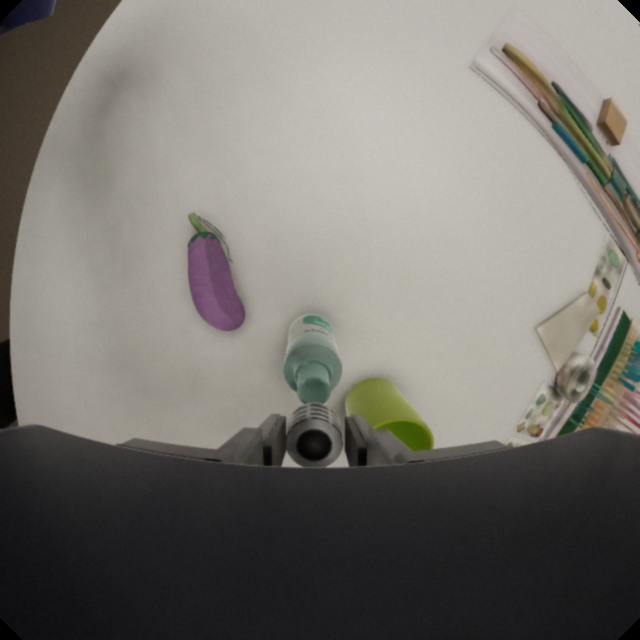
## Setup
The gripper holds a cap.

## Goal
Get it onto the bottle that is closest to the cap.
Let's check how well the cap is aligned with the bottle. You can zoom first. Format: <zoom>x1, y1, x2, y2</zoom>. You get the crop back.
<zoom>250, 370, 370, 490</zoom>
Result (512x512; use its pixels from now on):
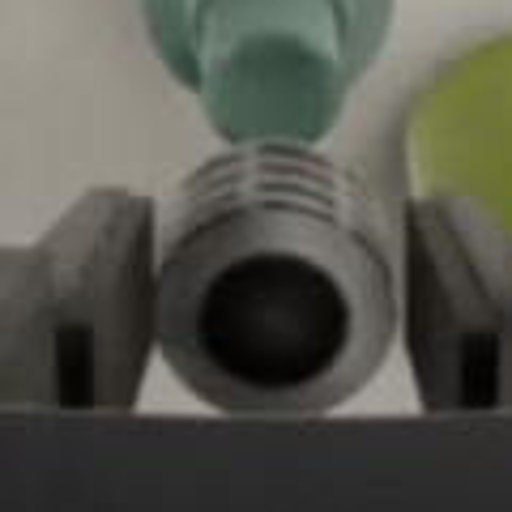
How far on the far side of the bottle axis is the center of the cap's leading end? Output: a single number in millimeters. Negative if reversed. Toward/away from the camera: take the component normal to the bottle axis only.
4.8
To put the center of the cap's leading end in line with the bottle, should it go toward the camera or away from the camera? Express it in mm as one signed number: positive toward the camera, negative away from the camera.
4.8
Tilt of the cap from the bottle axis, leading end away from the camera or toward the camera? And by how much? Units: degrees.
away, 15 degrees
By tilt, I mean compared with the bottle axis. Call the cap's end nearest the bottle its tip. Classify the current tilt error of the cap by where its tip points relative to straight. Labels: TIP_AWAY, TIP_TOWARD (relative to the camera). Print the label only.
TIP_AWAY
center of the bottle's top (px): (272, 94)
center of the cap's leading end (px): (274, 245)
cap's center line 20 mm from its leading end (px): (274, 309)
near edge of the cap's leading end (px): (270, 137)
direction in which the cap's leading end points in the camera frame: [-0.02, 0.00, 1.00]
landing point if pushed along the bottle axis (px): (269, 124)
